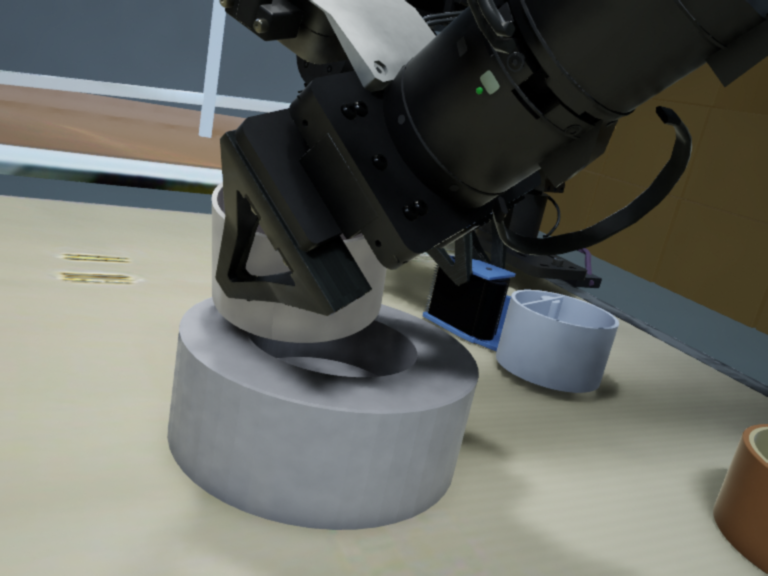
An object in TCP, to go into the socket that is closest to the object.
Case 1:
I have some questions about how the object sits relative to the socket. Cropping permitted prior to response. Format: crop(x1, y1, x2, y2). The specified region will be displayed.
crop(110, 90, 510, 490)
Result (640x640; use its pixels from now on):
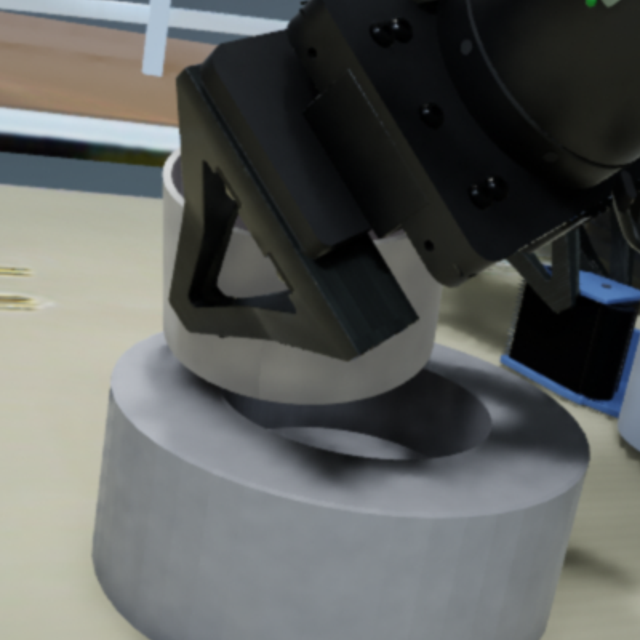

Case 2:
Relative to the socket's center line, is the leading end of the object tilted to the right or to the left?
right

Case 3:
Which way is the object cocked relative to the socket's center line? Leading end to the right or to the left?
right

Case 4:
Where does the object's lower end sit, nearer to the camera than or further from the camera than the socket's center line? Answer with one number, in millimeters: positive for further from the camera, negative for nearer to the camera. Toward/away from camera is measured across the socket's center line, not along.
12.0

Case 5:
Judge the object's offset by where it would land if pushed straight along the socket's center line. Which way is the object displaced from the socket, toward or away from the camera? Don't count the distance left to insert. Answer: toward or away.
away

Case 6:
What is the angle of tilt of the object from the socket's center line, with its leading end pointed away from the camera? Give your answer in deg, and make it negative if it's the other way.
14

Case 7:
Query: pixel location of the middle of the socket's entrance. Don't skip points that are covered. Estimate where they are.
(357, 397)

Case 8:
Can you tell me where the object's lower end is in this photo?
(301, 325)

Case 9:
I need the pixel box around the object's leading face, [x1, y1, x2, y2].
[162, 260, 433, 404]

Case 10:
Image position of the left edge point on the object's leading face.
(166, 309)

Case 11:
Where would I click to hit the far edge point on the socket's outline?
(361, 351)

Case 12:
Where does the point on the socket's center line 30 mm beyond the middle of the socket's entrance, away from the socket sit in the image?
(375, 301)

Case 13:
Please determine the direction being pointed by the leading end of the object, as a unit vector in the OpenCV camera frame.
[-0.13, 0.85, 0.51]

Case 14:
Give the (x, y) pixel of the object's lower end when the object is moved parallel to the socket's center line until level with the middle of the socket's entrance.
(293, 371)
